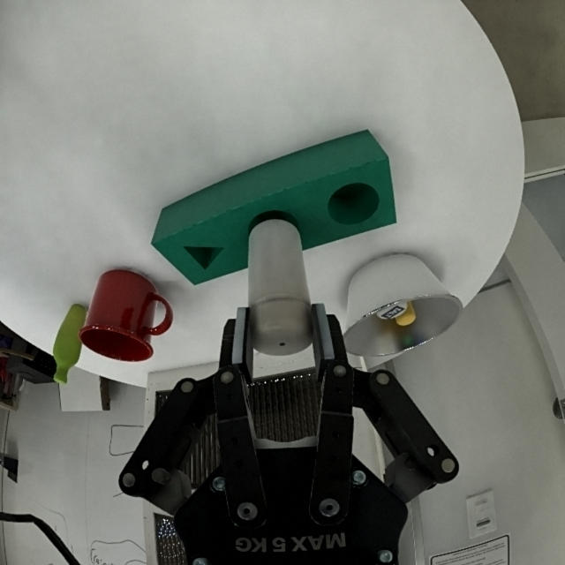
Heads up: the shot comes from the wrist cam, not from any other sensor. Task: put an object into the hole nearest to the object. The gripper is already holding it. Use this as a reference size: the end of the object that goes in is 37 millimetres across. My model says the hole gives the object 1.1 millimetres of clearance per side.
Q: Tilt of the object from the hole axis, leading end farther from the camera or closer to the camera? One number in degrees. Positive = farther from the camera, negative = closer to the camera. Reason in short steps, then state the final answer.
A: If it were straight, the object would be seen about 45° from end-on
It's seen about 41° from end-on
Its back end leans 45 - 41 = 4° closer to the camera, so its leading end points farther from the camera
Answer: 4

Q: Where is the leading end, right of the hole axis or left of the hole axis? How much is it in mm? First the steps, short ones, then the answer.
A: Leading end at (274, 237), hole at (273, 230)
Gap along the axis ≈ 9.8 mm
Pushed straight in, it lands at (273, 228)
Its miss has a component of 0.1 px left
Scale that way ≈ 1.33 px/mm
Offset = 0.1 / 1.33 = 0.1 mm
Answer: 0.1 mm left

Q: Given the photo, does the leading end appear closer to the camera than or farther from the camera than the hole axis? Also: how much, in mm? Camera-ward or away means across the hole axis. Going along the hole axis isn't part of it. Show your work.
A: Leading end at (274, 237), hole at (273, 230)
Gap along the axis ≈ 9.8 mm
Pushed straight in, it lands at (273, 228)
Its miss has a component of 1.6 px closer to the camera
Scale that way ≈ 0.96 px/mm
Offset = 1.6 / 0.96 = 1.7 mm
Answer: 1.7 mm closer

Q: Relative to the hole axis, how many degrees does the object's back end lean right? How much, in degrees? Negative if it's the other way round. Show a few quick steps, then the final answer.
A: Leading end at (274, 237)
50 mm back along its center line: (278, 291)
If it were straight, that would be at (278, 294)
The difference has a component of 0.6 px left
At about 1.63 px/mm, that's 0.6 / 1.63 = 0.4 mm
Its back end leans asin(0.4 / 50) = 0° that way
Answer: 0

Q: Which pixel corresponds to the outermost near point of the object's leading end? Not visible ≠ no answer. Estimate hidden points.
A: (272, 218)

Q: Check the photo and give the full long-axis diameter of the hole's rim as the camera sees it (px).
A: 52

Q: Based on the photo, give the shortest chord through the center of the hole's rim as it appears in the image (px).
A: 37

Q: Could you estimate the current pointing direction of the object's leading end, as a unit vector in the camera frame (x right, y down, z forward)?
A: [-0.06, -0.76, 0.65]

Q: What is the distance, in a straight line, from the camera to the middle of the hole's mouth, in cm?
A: 21.8 cm

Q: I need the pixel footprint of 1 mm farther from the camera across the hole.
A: 1.0

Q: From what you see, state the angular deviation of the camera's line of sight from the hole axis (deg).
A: 43

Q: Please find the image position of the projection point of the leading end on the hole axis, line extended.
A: (274, 239)
